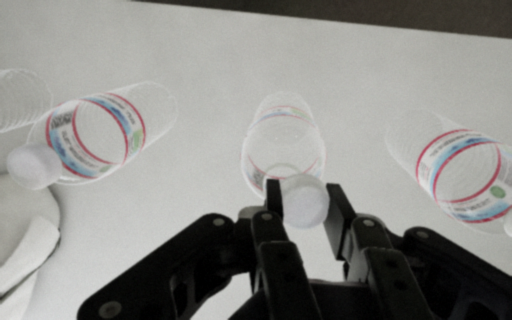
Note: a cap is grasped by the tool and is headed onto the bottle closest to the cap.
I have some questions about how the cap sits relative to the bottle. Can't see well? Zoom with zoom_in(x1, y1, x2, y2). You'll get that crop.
zoom_in(240, 140, 360, 260)
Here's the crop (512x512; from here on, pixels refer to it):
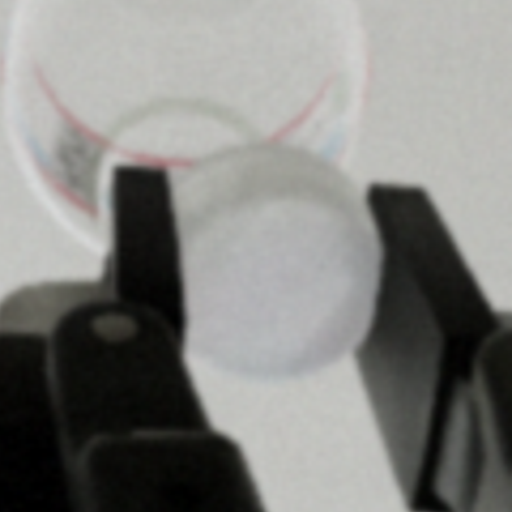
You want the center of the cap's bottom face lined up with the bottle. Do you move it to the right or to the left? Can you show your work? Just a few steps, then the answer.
Leading end at (259, 244), bottle at (180, 221)
Gap along the axis ≈ 11.2 mm
Pushed straight on, it lands at (255, 205)
Its miss has a component of 75.5 px to the right
Scale that way ≈ 7.48 px/mm
Offset = 75.5 / 7.48 = 10.1 mm
Final answer: left
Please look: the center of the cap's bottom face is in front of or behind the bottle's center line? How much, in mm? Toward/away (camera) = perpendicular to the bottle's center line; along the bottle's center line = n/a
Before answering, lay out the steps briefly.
Leading end at (259, 244), bottle at (180, 221)
Gap along the axis ≈ 11.2 mm
Pushed straight on, it lands at (255, 205)
Its miss has a component of 14.0 px toward the viewer
Scale that way ≈ 6.71 px/mm
Offset = 14.0 / 6.71 = 2.1 mm
Final answer: in front, 2.1 mm
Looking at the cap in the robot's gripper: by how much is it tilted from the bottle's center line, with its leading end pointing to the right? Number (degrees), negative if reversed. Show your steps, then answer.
Leading end at (259, 244)
10 mm back along its center line: (269, 282)
If it were straight, that would be at (264, 283)
The difference has a component of 5.0 px to the right
At about 8.5 px/mm, that's 5.0 / 8.5 = 0.6 mm
Its back end leans asin(0.6 / 10) = 3° that way, so its leading end points to the left
Final answer: -3
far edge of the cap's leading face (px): (263, 342)
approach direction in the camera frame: [0.09, -0.35, 0.93]
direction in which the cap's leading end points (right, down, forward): [0.03, -0.34, 0.94]
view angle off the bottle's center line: 26 degrees
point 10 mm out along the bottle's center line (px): (180, 256)
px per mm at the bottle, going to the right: 7.4
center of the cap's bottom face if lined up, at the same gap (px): (180, 261)
